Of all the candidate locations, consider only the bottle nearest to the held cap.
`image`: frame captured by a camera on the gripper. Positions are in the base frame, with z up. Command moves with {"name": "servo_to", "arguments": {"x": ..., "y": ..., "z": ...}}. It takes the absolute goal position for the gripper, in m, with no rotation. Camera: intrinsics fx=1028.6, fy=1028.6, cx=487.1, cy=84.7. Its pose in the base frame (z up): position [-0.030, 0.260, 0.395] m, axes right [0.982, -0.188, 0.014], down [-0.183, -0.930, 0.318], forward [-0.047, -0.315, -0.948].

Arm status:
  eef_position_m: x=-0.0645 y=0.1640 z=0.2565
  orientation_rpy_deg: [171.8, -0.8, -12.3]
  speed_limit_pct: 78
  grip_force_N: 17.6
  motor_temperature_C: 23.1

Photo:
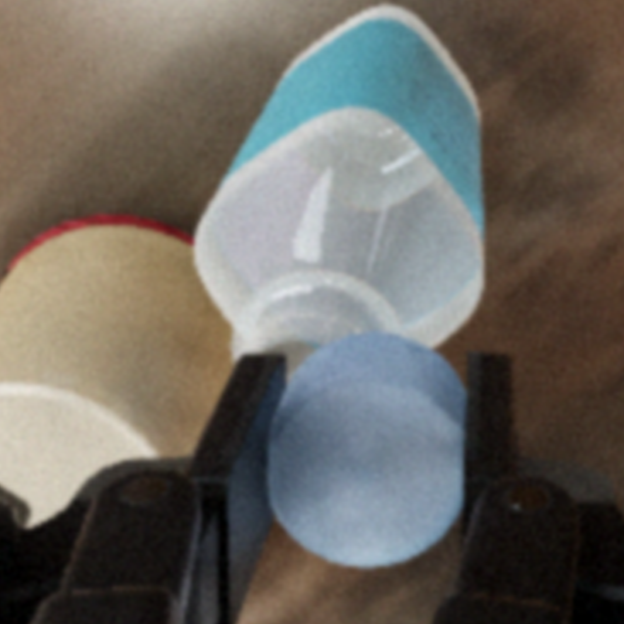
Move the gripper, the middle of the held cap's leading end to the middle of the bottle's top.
{"name": "servo_to", "arguments": {"x": -0.0781, "y": 0.1626, "z": 0.2452}}
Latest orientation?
[171.8, -0.8, -12.3]
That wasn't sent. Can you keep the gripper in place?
{"name": "servo_to", "arguments": {"x": -0.0645, "y": 0.1640, "z": 0.2565}}
